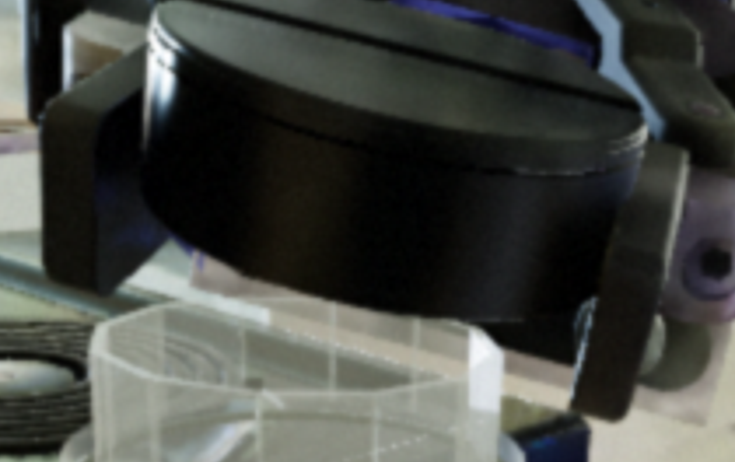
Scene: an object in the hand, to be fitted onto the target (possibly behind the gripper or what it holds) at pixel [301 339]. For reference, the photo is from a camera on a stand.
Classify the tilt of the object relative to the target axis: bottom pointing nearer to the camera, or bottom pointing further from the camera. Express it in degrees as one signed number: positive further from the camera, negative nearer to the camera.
11
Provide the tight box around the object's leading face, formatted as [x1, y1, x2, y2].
[139, 140, 608, 323]
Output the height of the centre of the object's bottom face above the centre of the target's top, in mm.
14.7 mm
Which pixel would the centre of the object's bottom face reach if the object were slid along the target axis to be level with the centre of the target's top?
(381, 342)
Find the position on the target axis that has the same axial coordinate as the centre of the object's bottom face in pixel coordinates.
(300, 216)
